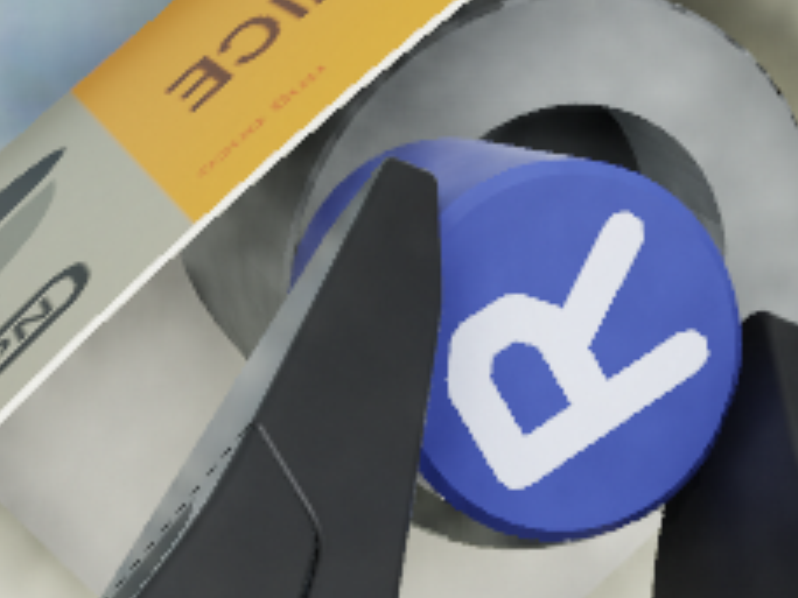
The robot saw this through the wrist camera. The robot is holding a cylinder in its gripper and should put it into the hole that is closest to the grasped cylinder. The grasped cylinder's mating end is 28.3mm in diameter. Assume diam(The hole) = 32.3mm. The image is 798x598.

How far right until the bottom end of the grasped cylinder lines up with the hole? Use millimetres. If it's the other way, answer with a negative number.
+13.5
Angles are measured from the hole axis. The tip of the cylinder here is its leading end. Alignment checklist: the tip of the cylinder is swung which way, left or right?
right
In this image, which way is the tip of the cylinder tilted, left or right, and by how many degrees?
Right, 2 degrees
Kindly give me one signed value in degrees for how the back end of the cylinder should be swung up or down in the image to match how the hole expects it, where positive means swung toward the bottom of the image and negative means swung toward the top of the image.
+10°
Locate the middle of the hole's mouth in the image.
[565, 279]
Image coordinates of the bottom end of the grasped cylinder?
[446, 302]
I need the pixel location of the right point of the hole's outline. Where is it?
[727, 259]
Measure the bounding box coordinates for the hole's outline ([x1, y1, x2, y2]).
[396, 104, 725, 448]
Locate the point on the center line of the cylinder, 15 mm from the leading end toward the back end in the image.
[504, 328]
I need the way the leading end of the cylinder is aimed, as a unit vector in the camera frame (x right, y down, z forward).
[-0.32, -0.10, 0.94]
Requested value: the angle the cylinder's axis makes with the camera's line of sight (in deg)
20
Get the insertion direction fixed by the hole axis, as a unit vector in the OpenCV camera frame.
[-0.37, -0.27, 0.89]
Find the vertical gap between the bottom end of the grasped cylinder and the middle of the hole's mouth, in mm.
5.6
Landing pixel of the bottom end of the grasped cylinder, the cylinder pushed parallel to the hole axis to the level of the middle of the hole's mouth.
[423, 283]
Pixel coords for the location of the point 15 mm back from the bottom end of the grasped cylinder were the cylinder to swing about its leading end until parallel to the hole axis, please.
[513, 359]
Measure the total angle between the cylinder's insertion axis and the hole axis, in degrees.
10
